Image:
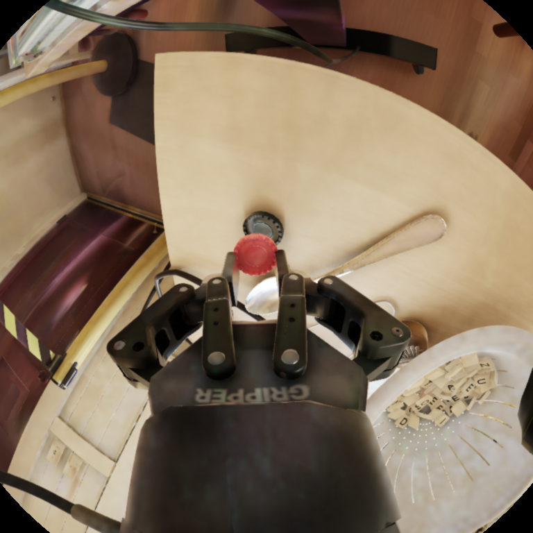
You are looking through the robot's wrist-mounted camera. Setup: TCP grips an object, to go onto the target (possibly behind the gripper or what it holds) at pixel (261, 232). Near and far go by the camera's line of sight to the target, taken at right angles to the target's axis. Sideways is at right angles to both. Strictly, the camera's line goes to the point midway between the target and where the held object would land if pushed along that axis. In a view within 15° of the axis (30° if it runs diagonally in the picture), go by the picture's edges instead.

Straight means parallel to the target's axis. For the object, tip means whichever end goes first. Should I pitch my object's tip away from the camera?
No.

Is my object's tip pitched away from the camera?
Yes.

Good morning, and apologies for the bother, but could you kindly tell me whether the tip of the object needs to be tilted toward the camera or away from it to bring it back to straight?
Toward

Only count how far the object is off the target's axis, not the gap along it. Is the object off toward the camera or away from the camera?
away from the camera

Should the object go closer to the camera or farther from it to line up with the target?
Closer

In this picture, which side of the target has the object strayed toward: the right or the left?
It has strayed toward the right.

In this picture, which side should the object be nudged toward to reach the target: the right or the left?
It should be nudged toward the left.

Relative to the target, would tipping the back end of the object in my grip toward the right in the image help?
No
